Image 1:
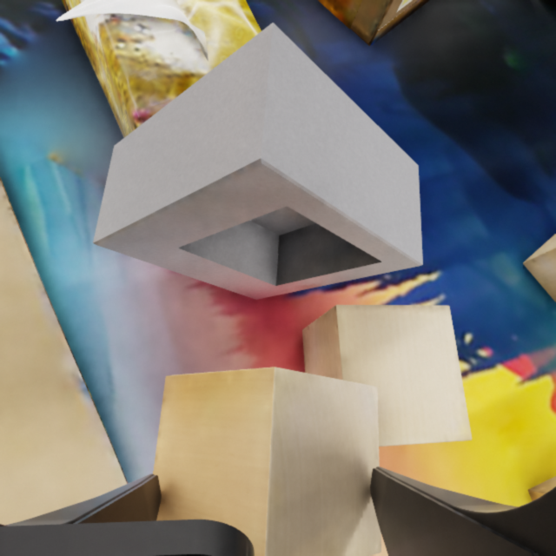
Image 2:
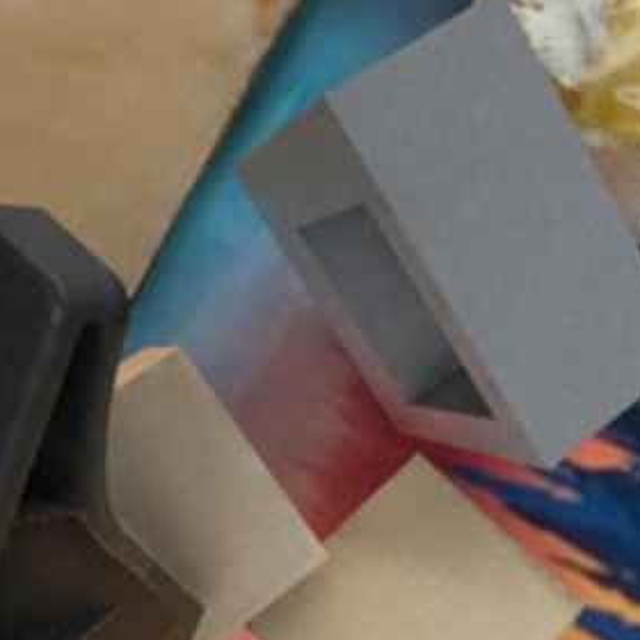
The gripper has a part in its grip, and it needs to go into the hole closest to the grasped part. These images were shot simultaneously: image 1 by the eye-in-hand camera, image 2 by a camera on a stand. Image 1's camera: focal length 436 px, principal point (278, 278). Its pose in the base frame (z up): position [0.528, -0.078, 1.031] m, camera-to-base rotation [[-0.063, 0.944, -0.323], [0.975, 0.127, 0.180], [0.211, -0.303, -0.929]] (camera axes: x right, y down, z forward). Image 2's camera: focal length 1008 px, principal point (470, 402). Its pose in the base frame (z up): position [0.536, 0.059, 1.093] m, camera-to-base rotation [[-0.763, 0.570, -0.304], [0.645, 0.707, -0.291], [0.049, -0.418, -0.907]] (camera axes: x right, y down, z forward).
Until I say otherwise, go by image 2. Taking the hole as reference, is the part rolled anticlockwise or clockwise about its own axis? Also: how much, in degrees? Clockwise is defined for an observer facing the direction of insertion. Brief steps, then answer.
Across its leading end, its midline runs from (161, 346) to (296, 535)
Matched to the hole, that would run from (161, 346) to (296, 535)
So it's rolled about 0°
Answer: 0 degrees

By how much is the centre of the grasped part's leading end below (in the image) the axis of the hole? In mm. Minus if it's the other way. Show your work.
Leading end at (231, 444), hole at (389, 317)
Gap along the axis ≈ 50.7 mm
Pushed straight in, it lands at (392, 331)
Its miss has a component of 13.7 px toward the bottom of the picture
Scale that way ≈ 3.87 px/mm
Offset = 13.7 / 3.87 = 3.5 mm
Answer: 3.5

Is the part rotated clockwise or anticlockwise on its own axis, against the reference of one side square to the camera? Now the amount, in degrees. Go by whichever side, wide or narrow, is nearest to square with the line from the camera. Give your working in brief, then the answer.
Across its leading end, its midline runs from (161, 346) to (296, 535)
Square to the camera, that would run from (159, 348) to (301, 538)
So it's rolled about 11° clockwise
Answer: 11 degrees clockwise

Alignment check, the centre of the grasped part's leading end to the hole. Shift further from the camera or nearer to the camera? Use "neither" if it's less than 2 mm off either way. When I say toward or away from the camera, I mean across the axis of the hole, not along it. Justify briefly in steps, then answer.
Image 2: leading end at (231, 444), hole at (389, 317)
Image 1: leading end at (271, 380), hole at (280, 254)
Let g be the gap along the axis, d the offset away from image 2's camera, and s the offset downward in image 2
s ≈ 3.5 mm
In image 2 it looks 50.0 mm out along the axis: 0.96 g + 0.29 d = 50.0
In image 1 it looks -0.1 mm across the axis (right is positive): -0.58 d + 0.82 s = -0.1
Solving: g = 50.5 mm, d = 5.1 mm
Answer: Nearer

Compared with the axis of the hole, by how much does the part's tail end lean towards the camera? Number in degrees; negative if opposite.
1

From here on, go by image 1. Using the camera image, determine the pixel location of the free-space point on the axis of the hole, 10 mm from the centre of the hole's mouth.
(278, 277)

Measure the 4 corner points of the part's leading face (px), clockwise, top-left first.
(165, 375), (275, 366), (377, 386), (269, 389)

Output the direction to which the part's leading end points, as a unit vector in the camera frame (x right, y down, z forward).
[0.05, -0.94, 0.33]

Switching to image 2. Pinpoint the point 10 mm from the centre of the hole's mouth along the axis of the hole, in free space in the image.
(358, 338)

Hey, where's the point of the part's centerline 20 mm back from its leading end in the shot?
(162, 493)

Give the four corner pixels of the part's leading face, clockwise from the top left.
(146, 346), (180, 345), (330, 557), (269, 518)

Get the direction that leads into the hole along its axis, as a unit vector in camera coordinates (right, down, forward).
[0.76, -0.57, 0.30]

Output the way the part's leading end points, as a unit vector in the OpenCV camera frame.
[0.75, -0.58, 0.32]

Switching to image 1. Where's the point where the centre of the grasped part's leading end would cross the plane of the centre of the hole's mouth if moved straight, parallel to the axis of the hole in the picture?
(279, 260)
